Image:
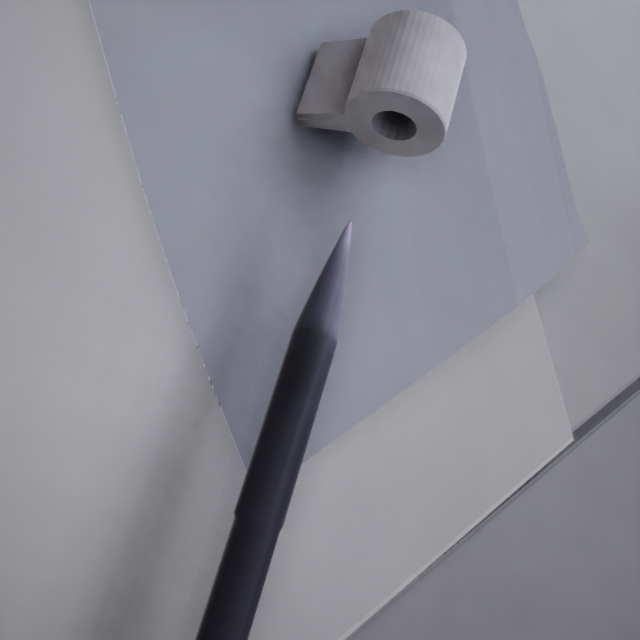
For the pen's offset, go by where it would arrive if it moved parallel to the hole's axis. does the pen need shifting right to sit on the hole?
yes
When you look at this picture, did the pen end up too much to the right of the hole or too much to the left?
left
